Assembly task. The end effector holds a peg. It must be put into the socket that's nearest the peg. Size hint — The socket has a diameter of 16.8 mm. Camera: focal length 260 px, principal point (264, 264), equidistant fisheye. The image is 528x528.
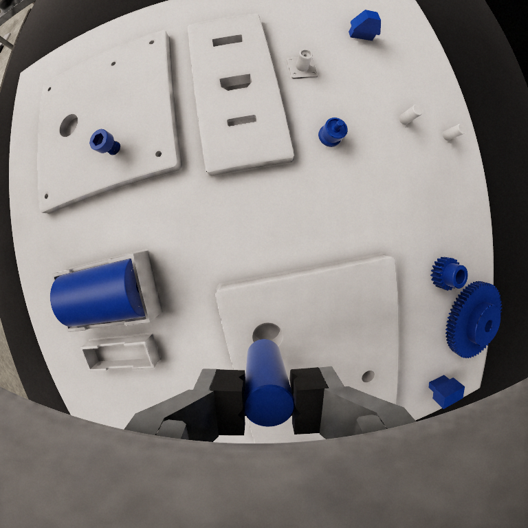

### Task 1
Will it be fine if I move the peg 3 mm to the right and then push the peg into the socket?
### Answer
Not yet. Swing the peg's rear end 6.7 degrees further from the camera, pivoting on its leading end. Then make that move, and slide it straight in.
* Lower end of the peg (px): (263, 354)
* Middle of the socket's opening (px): (267, 336)
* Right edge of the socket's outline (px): (282, 335)
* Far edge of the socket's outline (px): (269, 350)
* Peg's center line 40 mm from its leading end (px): (267, 394)
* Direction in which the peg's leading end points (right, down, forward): [-0.03, -0.01, 1.00]
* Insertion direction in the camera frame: [-0.04, -0.13, 0.99]
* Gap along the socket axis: 21 mm
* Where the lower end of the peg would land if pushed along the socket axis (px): (262, 337)
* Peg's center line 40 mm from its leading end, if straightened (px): (268, 404)
